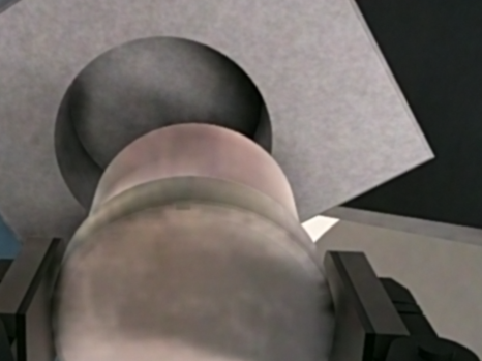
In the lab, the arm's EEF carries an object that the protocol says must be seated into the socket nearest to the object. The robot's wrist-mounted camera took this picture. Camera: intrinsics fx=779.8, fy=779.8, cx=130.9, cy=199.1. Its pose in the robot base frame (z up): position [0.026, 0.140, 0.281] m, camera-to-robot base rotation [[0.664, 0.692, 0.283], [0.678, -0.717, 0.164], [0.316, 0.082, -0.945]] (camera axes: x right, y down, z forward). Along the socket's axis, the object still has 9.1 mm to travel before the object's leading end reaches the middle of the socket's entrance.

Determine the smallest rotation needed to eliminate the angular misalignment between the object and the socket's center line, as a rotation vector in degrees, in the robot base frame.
[-1, 1, 0]
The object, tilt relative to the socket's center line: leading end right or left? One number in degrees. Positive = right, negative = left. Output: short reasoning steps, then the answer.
Leading end at [193, 213]
30 mm back along its center line: [191, 278]
If it were straight, that would be at [193, 278]
The difference has a component of 2.5 px left
At about 4.9 px/mm, that's 2.5 / 4.9 = 0.5 mm
Its tail end leans asin(0.5 / 30) = 1° that way, so its leading end points right
Final answer: +1
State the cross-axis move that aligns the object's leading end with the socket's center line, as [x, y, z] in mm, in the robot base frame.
[-15.6, 2.9, 1.7]
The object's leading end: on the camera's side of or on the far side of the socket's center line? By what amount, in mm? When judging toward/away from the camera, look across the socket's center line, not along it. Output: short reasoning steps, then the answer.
Leading end at [193, 213], socket at [162, 144]
Gap along the axis ≈ 9.1 mm
Pushed straight in, it lands at [192, 197]
Its miss has a component of 51.8 px away from the camera
Scale that way ≈ 3.73 px/mm
Offset = 51.8 / 3.73 = 13.9 mm
Final answer: Far side, 13.9 mm
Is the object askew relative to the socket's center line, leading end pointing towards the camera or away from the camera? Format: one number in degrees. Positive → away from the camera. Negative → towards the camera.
0
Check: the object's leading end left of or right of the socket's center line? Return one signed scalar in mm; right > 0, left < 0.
+7.9
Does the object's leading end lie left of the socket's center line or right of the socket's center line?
Right
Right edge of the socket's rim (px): [272, 147]
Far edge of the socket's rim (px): [160, 240]
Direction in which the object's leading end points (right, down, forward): [0.08, -0.43, 0.90]
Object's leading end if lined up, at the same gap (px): [161, 158]
